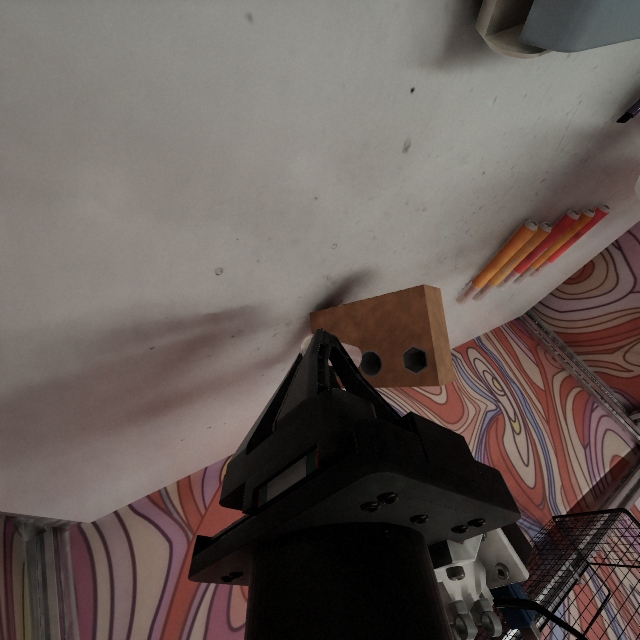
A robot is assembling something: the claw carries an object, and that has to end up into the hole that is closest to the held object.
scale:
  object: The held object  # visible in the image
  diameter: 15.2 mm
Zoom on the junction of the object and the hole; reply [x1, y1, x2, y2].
[330, 300, 430, 400]
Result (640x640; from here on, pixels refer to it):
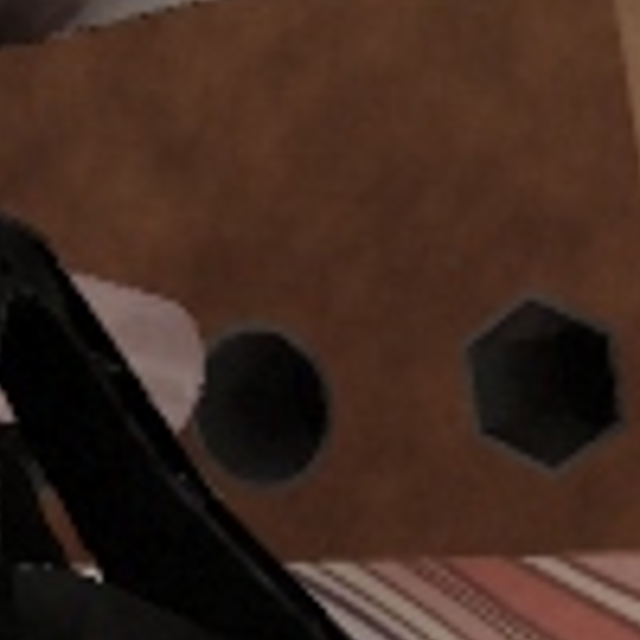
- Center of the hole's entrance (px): [258, 407]
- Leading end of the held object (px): [144, 373]
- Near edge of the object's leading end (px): [204, 362]
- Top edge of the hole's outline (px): [245, 331]
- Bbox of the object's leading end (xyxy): [88, 297, 204, 451]
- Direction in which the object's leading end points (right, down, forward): [0.74, 0.25, 0.63]
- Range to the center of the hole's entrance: 22.3 cm
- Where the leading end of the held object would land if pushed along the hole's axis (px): [307, 352]
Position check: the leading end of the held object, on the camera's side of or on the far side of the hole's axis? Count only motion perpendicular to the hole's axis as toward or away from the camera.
Camera's side
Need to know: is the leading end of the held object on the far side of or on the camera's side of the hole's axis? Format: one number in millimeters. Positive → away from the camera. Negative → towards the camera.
-7.4
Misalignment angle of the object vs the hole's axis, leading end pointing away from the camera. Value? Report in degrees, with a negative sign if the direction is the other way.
-5
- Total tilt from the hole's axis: 16°
